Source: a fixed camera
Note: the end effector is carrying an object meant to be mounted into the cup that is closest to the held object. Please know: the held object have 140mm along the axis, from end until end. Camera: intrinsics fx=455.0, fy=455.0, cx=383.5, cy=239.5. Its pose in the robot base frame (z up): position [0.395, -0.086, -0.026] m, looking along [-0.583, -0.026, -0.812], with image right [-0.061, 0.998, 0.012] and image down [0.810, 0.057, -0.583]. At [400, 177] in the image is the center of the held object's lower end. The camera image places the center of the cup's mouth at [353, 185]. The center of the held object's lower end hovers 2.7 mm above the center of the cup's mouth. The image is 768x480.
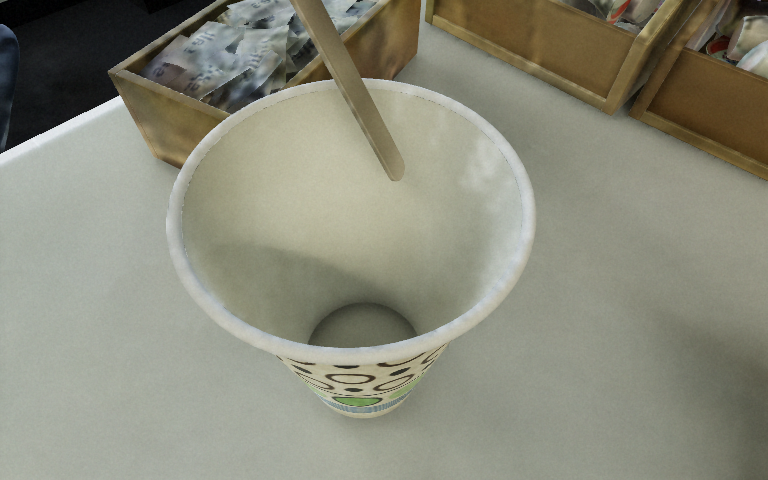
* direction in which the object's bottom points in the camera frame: [0.41, 0.64, 0.65]
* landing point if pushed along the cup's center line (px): [400, 185]
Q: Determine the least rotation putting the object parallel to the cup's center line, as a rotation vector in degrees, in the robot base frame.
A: [-26, 7, 0]
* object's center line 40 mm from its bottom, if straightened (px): [411, 8]
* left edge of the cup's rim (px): [181, 185]
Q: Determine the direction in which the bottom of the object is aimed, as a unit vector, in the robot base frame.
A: [0.11, 0.43, -0.89]
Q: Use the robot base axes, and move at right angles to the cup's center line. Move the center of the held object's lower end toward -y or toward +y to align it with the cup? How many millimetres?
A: -y, 11.2 mm
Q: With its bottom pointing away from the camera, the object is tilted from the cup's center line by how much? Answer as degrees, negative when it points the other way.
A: -9
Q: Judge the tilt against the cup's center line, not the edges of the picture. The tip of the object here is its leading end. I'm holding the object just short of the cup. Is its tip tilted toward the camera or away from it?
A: Toward the camera.
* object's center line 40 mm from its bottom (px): [313, 14]
